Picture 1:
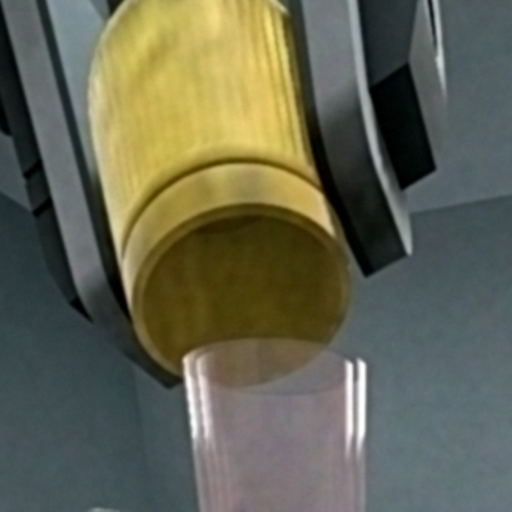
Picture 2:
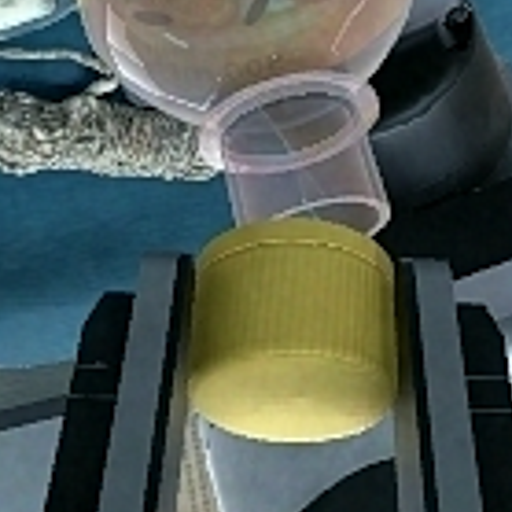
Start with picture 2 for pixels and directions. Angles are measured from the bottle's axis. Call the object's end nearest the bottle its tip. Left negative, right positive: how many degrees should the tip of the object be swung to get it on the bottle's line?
-14°

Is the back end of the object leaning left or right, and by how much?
Left, 14°

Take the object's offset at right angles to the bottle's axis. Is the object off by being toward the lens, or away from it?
Toward the lens, 3 mm.

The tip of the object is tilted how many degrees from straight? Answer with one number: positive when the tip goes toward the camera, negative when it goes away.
-14°

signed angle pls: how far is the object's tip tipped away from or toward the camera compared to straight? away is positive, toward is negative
+14°

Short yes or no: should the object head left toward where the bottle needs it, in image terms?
No

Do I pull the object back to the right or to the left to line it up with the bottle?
right
